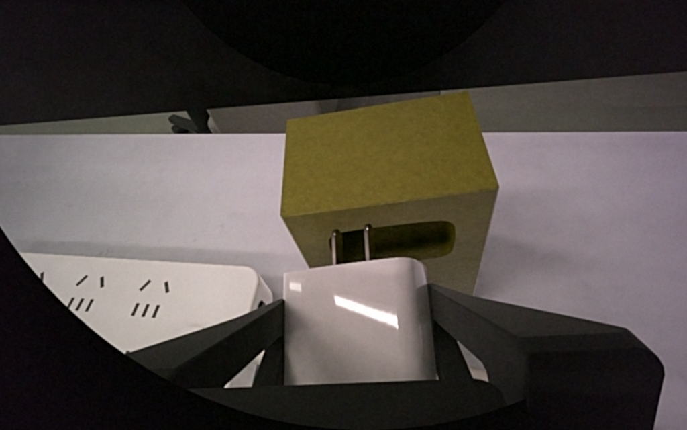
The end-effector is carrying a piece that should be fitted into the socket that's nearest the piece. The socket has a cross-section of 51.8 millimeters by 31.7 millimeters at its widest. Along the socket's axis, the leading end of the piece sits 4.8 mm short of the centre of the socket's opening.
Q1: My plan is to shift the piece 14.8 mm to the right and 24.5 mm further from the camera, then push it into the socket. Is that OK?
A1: No. Tilt the piece's tail end 17° nearer to the camera, pivoting on its leading end. Twist it 16° clockwise, as seen from its tail end. Then make that move, and push it straight in.
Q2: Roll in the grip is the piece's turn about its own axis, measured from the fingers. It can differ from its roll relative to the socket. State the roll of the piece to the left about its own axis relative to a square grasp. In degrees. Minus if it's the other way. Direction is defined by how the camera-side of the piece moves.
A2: 21
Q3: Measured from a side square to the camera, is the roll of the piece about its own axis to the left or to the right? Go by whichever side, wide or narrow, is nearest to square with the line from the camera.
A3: left
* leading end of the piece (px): (352, 227)
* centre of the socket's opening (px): (392, 246)
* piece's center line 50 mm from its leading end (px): (360, 374)
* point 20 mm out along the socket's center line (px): (397, 290)
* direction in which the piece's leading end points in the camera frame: [-0.04, -0.95, 0.31]
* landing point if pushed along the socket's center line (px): (351, 216)
